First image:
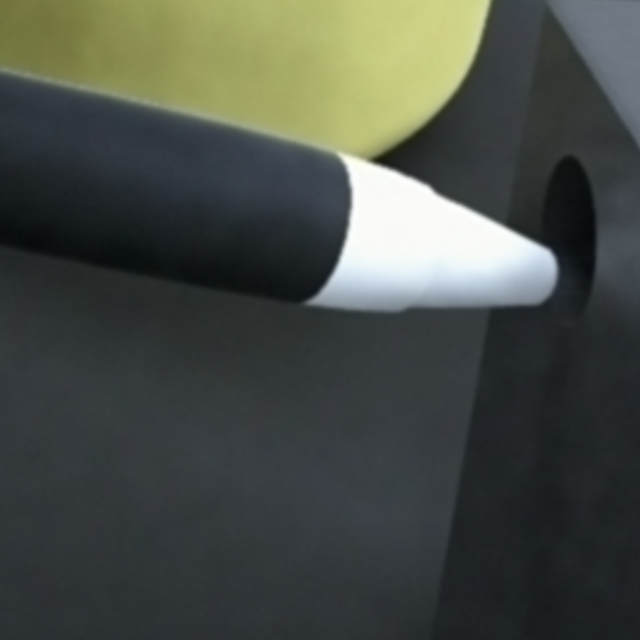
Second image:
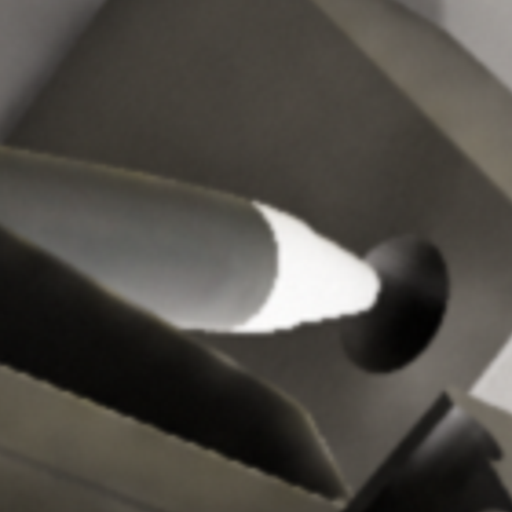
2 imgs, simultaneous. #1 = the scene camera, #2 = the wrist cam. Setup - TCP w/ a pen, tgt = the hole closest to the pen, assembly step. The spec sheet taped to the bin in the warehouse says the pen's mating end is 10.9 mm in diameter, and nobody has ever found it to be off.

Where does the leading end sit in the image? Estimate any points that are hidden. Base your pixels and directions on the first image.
[544, 277]
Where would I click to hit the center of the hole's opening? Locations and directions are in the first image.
[568, 240]
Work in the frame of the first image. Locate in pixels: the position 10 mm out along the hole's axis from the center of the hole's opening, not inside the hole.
[431, 240]
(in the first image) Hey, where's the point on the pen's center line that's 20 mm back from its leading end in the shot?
[291, 221]
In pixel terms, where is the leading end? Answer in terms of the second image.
[360, 287]
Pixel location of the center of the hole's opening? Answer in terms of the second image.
[392, 303]
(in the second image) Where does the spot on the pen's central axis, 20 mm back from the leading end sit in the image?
[212, 260]
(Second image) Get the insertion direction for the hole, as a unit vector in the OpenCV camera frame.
[0.76, 0.43, 0.48]
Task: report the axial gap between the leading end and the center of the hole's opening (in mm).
1.5
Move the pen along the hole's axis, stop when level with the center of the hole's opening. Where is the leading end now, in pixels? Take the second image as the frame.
[373, 293]
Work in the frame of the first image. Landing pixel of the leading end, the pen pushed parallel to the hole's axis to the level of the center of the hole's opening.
[564, 277]
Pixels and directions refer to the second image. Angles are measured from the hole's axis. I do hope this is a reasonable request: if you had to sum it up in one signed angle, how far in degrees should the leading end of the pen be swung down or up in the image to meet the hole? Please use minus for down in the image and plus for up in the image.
-10°
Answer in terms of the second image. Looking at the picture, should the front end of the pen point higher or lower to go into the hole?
lower
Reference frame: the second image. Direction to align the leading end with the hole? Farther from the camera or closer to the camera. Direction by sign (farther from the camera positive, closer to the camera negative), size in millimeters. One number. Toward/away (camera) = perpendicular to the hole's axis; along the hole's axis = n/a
-2.7
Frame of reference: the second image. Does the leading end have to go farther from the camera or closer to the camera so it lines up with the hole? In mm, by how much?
2.7 mm closer
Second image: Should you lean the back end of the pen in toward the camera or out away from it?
away
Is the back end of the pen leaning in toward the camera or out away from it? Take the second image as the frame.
toward
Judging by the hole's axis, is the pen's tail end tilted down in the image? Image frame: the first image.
No
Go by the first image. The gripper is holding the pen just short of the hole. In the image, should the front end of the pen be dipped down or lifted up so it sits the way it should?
up
